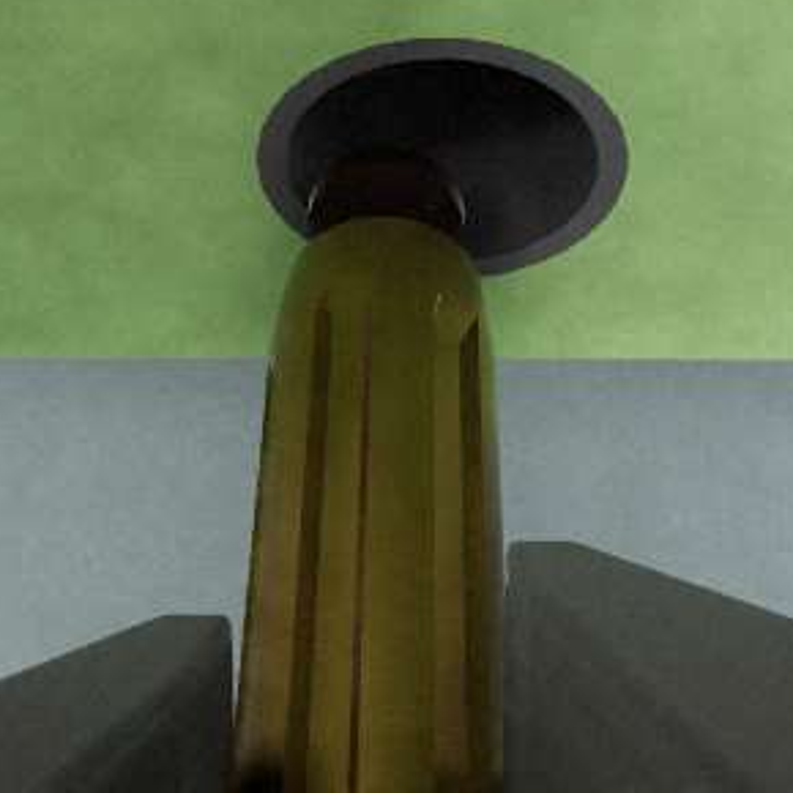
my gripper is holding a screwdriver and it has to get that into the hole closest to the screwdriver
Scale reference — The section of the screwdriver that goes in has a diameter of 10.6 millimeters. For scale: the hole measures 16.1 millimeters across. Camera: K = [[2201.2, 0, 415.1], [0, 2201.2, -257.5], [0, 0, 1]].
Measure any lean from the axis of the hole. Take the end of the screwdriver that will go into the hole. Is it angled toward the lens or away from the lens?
Away from the lens
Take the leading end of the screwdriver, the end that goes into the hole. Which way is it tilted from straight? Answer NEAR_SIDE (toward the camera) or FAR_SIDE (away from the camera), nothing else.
FAR_SIDE
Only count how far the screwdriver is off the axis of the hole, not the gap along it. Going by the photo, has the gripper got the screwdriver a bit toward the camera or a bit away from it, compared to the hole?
A bit away from the camera, 1.8 mm.
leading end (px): (385, 207)
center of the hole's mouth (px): (442, 165)
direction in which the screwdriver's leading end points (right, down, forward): [0.00, -0.43, 0.91]
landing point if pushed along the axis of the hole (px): (386, 187)
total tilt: 14°
